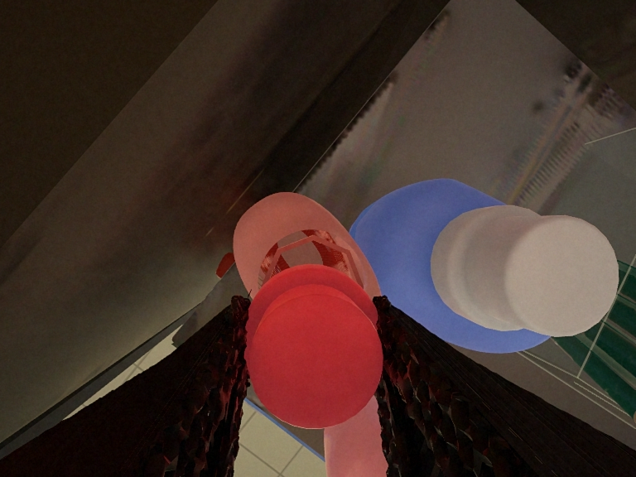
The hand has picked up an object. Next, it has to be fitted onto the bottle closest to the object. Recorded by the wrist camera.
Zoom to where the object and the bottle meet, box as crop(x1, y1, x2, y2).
crop(120, 167, 430, 477)
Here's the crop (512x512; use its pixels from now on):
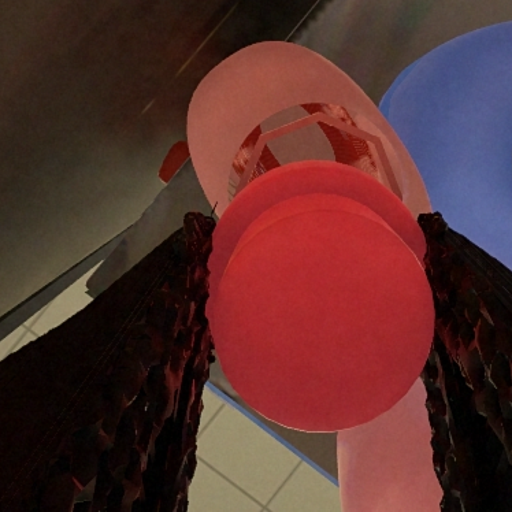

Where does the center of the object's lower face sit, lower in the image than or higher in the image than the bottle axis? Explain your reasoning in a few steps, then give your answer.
Leading end at (315, 265), bottle at (318, 196)
Gap along the axis ≈ 5.2 mm
Pushed straight on, it lands at (313, 257)
Its miss has a component of 61.0 px down in the image
Scale that way ≈ 5.51 px/mm
Offset = 61.0 / 5.51 = 11.1 mm
So: lower
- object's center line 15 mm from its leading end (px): (320, 293)
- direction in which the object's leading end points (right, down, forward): [-0.07, 0.01, 1.00]
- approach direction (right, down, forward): [-0.07, -0.01, 1.00]
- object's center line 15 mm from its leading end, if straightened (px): (320, 294)
